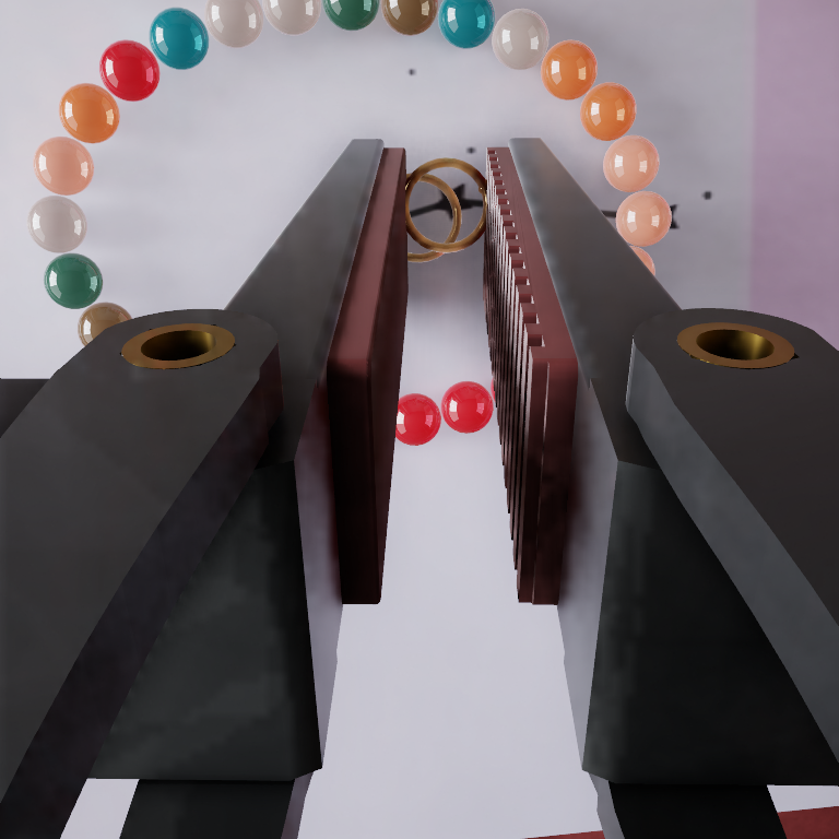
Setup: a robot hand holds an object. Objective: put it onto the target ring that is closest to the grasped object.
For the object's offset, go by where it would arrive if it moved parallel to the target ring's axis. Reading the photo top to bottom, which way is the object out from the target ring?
Toward the top
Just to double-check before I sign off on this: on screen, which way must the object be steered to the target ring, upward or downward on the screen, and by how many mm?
Downward, 1.2 mm
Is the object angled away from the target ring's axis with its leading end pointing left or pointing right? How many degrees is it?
Right, 5°
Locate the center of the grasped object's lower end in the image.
[448, 204]
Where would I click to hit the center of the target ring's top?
[416, 215]
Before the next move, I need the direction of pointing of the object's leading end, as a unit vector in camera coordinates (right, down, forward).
[0.02, -0.24, 0.97]
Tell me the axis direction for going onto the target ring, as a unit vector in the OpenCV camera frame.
[-0.07, -0.19, 0.98]
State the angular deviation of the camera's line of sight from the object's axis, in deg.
1°
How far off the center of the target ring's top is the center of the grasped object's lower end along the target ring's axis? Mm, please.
Hard to tell from nearly end-on: roughly 0 to 8 mm. A look from the side would settle it.
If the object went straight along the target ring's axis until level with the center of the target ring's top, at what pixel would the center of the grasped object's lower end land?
[445, 206]
